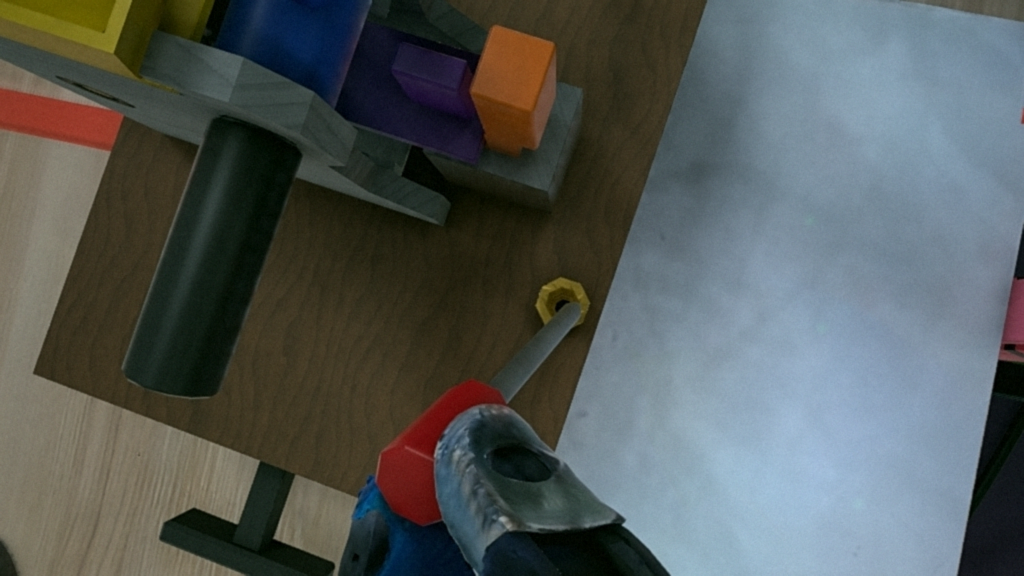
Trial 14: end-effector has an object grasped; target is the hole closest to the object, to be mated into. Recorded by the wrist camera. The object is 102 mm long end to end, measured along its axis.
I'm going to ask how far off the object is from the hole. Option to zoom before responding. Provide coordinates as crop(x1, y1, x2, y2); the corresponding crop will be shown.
crop(510, 230, 630, 350)
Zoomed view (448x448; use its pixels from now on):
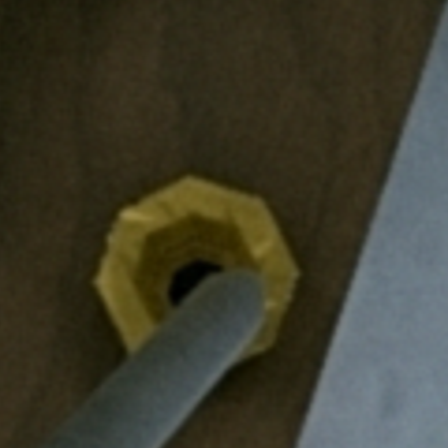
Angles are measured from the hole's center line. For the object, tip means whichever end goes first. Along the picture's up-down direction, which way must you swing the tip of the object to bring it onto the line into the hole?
Downward
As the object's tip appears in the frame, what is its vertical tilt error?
Tip tilted up
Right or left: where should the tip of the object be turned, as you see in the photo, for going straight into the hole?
left
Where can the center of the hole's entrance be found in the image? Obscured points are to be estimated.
[195, 276]
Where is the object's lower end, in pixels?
[252, 281]
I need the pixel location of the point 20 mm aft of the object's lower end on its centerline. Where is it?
[180, 361]
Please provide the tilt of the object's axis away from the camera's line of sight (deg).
24
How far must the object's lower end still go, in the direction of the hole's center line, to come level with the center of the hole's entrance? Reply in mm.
Can't tell exactly when looking along the axis: probably 0 to 8 mm. A side view would settle it.
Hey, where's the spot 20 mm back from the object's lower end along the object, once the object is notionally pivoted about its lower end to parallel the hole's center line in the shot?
[257, 275]
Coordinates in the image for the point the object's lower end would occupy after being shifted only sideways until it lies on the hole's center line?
[195, 275]
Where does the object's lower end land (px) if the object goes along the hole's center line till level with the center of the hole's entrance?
[252, 281]
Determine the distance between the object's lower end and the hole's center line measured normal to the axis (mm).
4.8
